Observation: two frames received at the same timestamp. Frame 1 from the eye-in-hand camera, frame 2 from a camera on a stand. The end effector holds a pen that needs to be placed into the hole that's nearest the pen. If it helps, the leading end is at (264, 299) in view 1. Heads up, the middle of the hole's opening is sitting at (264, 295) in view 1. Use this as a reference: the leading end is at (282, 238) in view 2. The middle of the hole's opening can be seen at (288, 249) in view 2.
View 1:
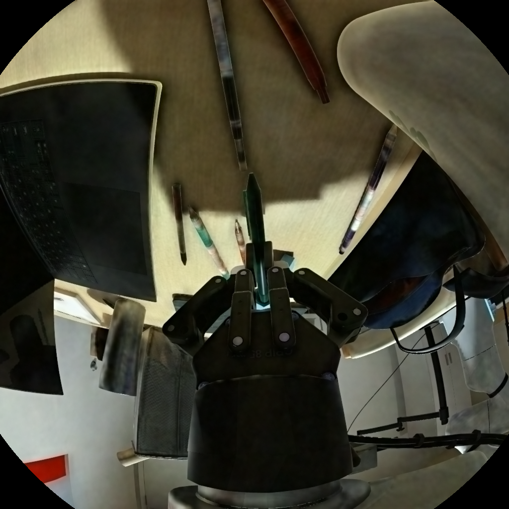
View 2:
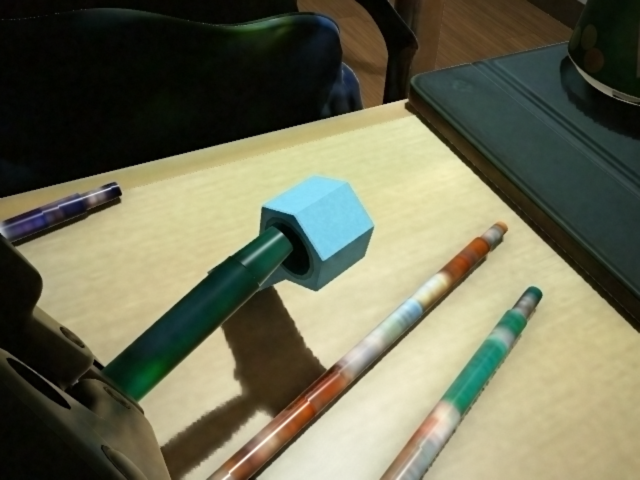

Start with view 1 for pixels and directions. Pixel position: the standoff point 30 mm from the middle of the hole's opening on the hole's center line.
(262, 282)
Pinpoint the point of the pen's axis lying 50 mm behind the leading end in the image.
(261, 264)
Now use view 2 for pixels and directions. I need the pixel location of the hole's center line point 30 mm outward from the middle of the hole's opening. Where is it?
(201, 306)
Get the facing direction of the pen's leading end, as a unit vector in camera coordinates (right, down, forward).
[0.70, -0.65, 0.29]
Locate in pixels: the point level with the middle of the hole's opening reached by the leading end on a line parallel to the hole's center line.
(289, 233)
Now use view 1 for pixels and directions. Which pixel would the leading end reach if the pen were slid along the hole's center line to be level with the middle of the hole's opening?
(264, 300)
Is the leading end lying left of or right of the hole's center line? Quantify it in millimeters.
0.0 mm
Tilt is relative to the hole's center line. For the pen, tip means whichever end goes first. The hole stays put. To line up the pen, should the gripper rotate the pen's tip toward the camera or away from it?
Rotate the tip 17.2° away from the camera.
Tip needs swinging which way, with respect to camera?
Away from the camera.
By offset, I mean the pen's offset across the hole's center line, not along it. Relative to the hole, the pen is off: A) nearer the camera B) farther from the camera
A
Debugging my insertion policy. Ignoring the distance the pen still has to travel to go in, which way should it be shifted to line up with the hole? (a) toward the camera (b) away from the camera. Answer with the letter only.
b
